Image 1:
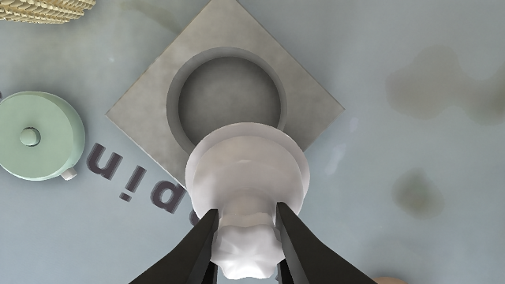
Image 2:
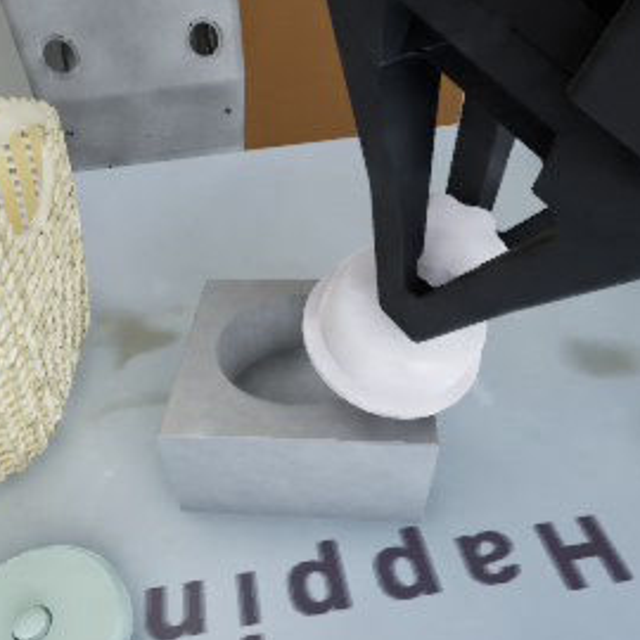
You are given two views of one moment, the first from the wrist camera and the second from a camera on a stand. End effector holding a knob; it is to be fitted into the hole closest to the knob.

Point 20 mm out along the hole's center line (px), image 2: x=299, y=294
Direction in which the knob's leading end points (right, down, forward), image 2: [-0.16, 0.44, 0.89]
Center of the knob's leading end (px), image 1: x=247, y=177
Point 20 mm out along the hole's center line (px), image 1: x=224, y=108
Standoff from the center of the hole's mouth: 15.0 mm
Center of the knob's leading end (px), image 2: x=389, y=337
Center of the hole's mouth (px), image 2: x=300, y=343
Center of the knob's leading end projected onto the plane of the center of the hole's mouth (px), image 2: x=385, y=375
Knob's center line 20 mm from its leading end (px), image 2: x=416, y=295

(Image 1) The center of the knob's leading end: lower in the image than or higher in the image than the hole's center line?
Lower

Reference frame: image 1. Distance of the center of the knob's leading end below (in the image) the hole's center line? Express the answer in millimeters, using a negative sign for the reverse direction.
+29.5

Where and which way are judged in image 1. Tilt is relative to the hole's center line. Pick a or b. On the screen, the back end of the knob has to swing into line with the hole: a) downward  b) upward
b

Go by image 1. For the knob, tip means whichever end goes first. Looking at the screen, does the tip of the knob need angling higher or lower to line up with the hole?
Lower
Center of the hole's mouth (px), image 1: x=227, y=108
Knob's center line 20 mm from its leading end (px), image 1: x=247, y=207

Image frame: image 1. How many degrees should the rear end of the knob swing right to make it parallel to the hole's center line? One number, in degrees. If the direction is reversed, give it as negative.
+1

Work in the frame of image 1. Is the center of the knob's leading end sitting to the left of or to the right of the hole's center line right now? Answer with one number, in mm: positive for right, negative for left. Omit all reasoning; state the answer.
+9.6
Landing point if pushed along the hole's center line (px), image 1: x=247, y=170

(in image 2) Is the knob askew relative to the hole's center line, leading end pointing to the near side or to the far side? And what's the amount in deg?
16° to the far side

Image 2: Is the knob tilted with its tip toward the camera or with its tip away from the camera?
It's tilted 16° with its tip away from the camera.
